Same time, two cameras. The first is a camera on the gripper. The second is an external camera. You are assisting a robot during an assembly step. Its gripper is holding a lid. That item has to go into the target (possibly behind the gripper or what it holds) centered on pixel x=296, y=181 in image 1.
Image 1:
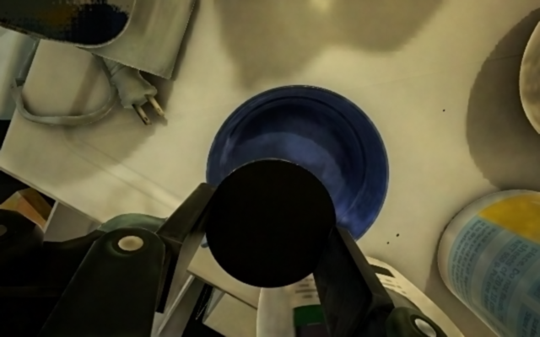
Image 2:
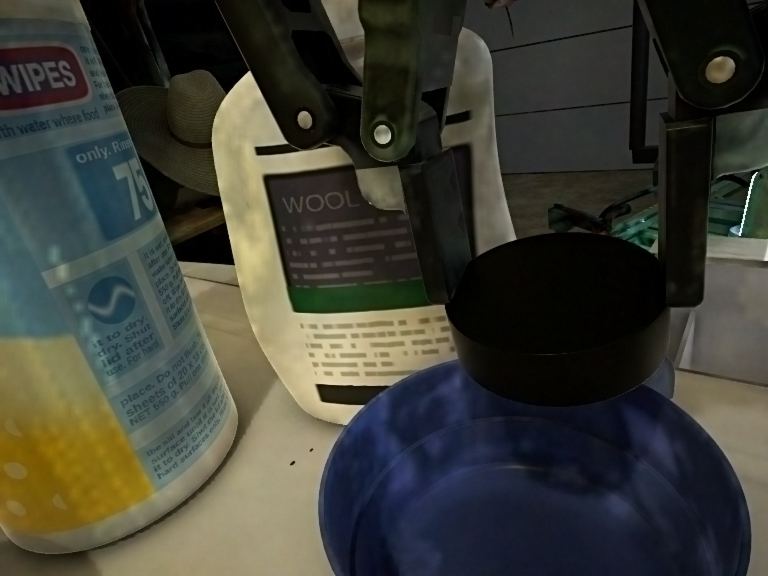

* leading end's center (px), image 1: (269,214)
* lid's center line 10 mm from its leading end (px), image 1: (270,221)
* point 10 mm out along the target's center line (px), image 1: (297,186)
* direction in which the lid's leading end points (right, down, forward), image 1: [-0.05, -0.09, 0.99]
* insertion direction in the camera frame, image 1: [0.03, -0.20, 0.98]
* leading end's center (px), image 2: (554,332)
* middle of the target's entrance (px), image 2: (509,462)
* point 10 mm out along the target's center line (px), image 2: (507,434)
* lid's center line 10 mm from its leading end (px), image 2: (550,299)
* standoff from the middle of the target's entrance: 36 mm
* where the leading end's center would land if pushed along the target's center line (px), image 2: (559,444)
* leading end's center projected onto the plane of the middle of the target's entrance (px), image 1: (271,189)

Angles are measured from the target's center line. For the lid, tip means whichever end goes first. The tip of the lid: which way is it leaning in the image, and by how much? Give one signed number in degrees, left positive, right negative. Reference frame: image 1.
5.4°

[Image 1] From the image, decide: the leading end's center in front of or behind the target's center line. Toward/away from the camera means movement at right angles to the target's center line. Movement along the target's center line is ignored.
behind

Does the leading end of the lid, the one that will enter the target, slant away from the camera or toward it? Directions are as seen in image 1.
away

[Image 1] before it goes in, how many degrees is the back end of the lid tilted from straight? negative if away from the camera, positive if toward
+6.2°

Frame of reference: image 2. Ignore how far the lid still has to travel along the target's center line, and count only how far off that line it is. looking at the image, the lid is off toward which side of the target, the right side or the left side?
the right side
